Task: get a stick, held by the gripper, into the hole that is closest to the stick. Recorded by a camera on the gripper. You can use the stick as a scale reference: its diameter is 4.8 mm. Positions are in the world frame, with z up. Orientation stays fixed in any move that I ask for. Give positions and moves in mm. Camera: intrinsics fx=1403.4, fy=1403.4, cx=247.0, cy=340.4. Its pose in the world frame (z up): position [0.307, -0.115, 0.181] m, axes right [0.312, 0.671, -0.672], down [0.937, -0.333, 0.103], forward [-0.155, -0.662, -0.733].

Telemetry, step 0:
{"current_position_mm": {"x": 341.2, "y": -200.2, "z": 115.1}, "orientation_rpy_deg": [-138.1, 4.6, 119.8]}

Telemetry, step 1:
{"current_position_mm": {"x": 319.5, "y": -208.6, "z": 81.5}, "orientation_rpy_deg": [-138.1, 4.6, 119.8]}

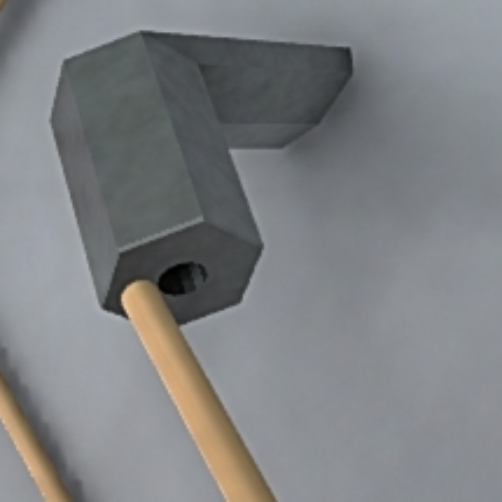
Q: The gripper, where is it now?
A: {"x": 319.5, "y": -208.6, "z": 81.5}

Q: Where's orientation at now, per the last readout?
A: [-138.1, 4.6, 119.8]

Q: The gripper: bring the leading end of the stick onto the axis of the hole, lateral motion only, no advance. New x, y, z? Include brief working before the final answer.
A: Now at {"x": 319.5, "y": -208.6, "z": 81.5}
Move by {"x": 2.8, "y": 0.0, "z": -8.4}
x: 319.5 + 2.8 = 322.3
y: -208.6 + 0.0 = -208.6
z: 81.5 - 8.4 = 73.1
Final answer: {"x": 322.3, "y": -208.6, "z": 73.1}

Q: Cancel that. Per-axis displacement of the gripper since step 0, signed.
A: {"x": -21.7, "y": -8.4, "z": -33.6}
